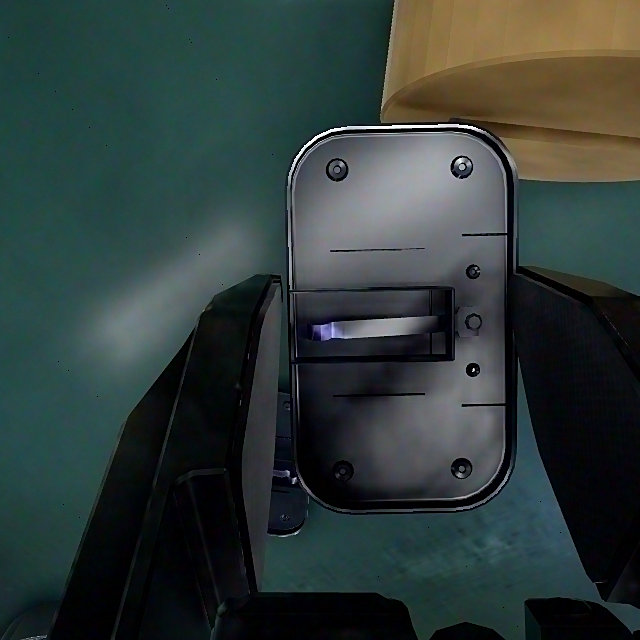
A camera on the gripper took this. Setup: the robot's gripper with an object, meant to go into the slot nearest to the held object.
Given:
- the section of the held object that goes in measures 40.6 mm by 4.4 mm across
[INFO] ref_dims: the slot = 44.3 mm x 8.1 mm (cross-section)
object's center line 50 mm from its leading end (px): [402, 406]
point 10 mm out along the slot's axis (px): [559, 191]
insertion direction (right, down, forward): [0.12, -0.99, -0.02]
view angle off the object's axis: 77 degrees
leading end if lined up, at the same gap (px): [563, 157]
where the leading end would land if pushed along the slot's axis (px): [402, 104]

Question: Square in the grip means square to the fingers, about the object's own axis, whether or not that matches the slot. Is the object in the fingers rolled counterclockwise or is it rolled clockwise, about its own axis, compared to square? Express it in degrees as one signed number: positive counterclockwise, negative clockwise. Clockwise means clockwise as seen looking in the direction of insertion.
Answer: -2

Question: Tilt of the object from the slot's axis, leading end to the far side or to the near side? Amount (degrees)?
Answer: near side, 6 degrees

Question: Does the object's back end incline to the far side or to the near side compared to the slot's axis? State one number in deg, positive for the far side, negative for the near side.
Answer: 6

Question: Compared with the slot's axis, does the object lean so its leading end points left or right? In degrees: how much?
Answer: left, 7 degrees

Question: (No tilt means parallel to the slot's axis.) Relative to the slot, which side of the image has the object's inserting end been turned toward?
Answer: Left

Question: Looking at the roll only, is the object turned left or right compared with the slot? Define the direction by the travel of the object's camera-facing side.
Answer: right

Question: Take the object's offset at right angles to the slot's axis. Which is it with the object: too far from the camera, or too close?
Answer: Too close to the camera, 13.8 mm.

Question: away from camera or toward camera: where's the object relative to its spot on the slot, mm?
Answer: toward camera, 13.8 mm
